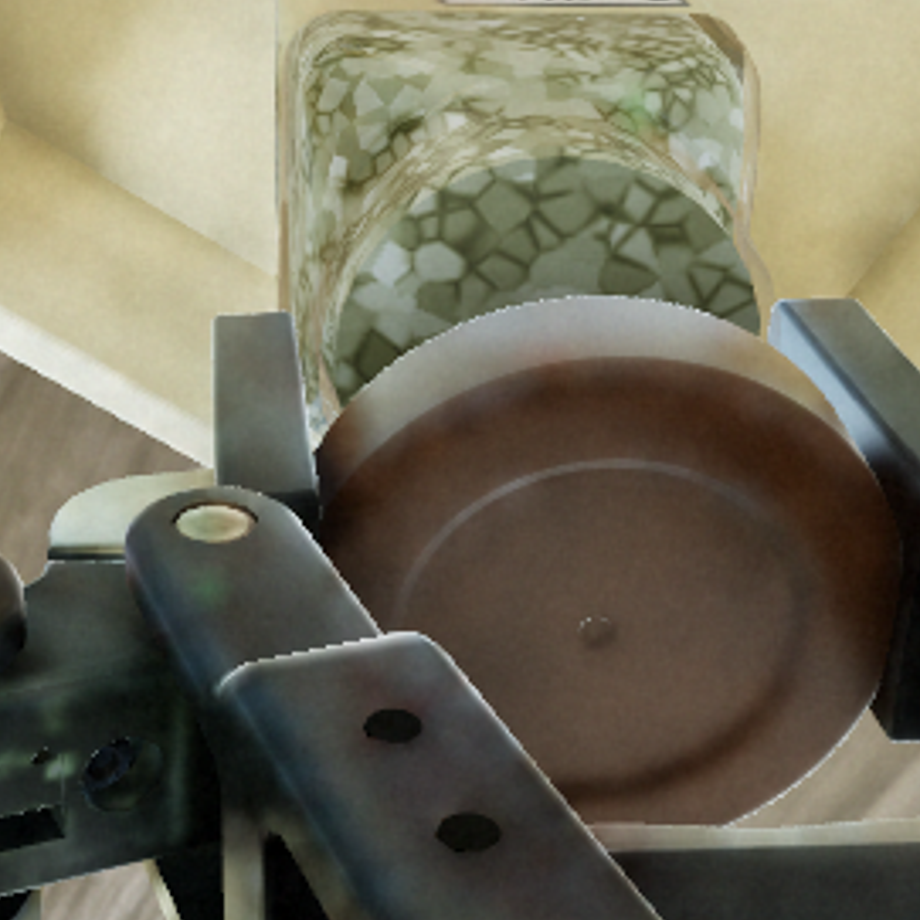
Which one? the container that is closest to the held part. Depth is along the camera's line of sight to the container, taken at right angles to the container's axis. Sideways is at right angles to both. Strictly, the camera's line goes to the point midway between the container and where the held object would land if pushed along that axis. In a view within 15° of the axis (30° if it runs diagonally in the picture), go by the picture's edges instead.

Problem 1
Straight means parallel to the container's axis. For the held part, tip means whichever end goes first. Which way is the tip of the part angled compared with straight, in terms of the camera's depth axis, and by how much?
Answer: Toward the camera, 4°
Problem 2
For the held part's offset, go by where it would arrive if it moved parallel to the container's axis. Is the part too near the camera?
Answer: No
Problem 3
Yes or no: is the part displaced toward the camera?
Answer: No
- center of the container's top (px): (547, 363)
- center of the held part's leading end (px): (571, 550)
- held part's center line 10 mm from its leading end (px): (594, 624)
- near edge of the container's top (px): (474, 155)
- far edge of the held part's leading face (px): (648, 762)
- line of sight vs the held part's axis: 34 degrees
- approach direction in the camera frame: [0.03, -0.41, 0.91]
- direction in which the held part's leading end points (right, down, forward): [0.02, -0.46, 0.89]
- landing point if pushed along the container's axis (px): (555, 500)
